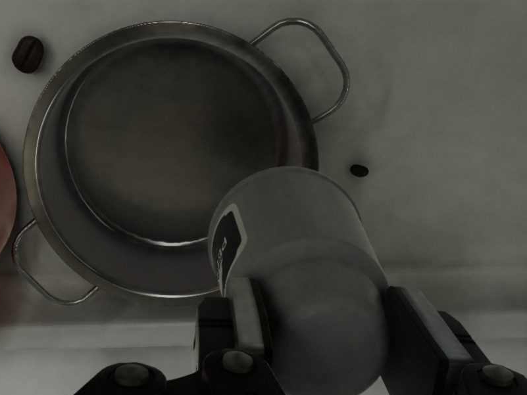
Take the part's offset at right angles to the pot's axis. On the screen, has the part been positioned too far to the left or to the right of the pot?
It has been positioned too far to the right.
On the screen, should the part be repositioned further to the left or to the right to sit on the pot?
It should be repositioned further to the left.
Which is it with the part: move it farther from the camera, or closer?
Move it closer to the camera, 18.3 mm.
